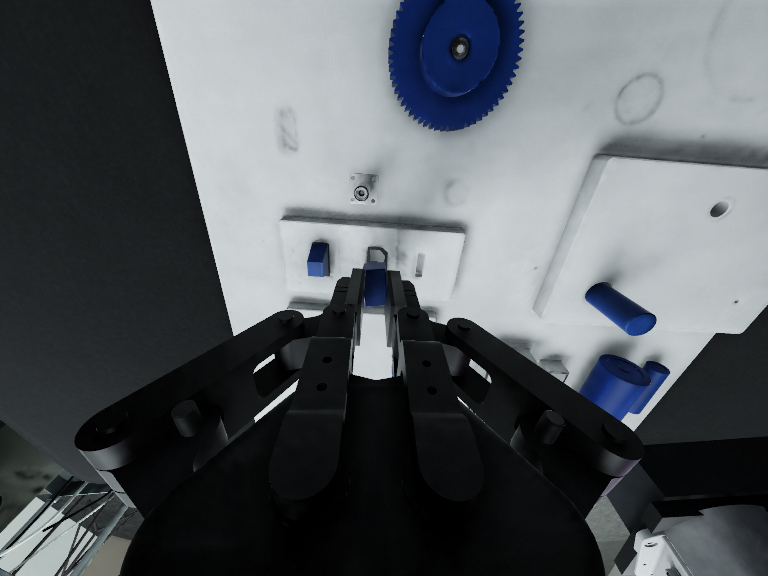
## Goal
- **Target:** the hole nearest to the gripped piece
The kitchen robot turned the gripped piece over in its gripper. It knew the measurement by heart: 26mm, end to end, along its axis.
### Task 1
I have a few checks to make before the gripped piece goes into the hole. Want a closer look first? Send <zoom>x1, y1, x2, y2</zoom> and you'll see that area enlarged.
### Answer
<zoom>350, 210, 450, 310</zoom>
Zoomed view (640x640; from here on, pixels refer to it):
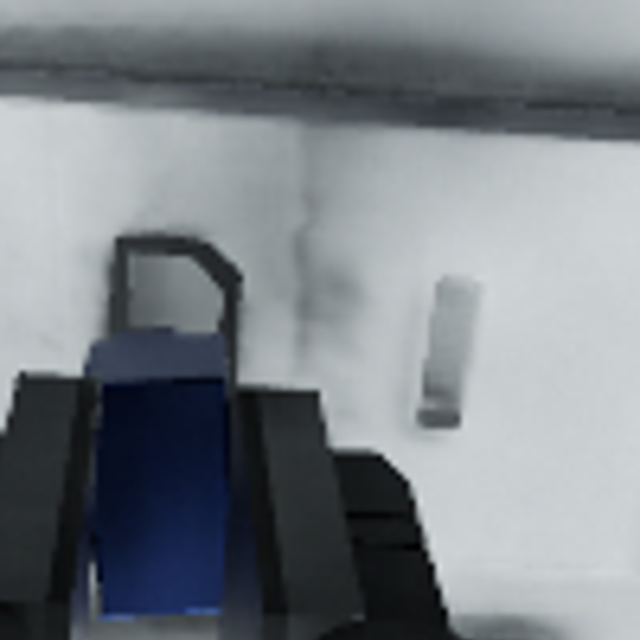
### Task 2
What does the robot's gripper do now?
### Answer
Swing the gripped piece's tail end 9° farther from the camera, pivoting on its leading end. Move the gripped piece 2 mm closer to the camera. Then slide it straight in.
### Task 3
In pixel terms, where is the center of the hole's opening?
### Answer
(172, 339)
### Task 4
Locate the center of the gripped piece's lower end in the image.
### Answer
(168, 414)
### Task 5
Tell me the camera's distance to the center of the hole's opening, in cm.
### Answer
17.8 cm
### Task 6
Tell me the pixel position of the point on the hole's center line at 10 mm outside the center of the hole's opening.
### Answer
(168, 380)
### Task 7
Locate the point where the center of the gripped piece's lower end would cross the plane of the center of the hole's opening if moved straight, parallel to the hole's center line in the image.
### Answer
(172, 360)
